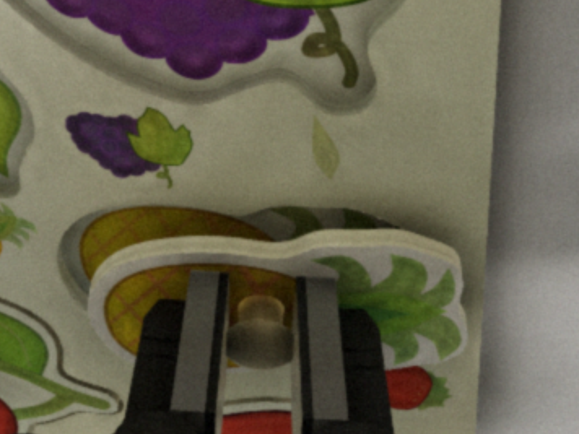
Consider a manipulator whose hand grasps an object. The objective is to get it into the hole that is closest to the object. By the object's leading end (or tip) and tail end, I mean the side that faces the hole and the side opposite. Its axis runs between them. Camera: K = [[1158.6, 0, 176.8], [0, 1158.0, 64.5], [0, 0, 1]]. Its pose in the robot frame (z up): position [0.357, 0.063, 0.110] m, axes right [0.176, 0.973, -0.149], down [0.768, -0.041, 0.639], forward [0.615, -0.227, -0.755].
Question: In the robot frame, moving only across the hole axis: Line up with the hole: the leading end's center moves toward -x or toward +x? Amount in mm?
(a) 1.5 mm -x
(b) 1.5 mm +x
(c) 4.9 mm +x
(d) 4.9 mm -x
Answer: b
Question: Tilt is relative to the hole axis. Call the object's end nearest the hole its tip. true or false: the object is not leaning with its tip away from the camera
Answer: true
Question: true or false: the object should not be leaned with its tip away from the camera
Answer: false
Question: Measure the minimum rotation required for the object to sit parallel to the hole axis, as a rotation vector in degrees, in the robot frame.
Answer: [4, -3, 0]
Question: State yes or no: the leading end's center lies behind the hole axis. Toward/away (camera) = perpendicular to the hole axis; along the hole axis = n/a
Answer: no
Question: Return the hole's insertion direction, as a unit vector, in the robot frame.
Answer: [0.00, 0.00, -1.00]
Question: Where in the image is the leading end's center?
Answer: (274, 301)
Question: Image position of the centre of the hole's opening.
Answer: (236, 275)
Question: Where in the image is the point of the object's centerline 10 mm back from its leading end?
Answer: (273, 348)
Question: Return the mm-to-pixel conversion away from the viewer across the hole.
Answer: 3.4
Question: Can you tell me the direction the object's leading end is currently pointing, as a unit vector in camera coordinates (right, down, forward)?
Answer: [0.08, -0.67, 0.74]
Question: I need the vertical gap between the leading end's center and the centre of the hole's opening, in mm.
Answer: 7.3 mm
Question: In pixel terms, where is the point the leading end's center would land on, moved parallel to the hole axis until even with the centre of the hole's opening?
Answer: (277, 270)
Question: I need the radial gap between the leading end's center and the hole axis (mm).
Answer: 8.2 mm
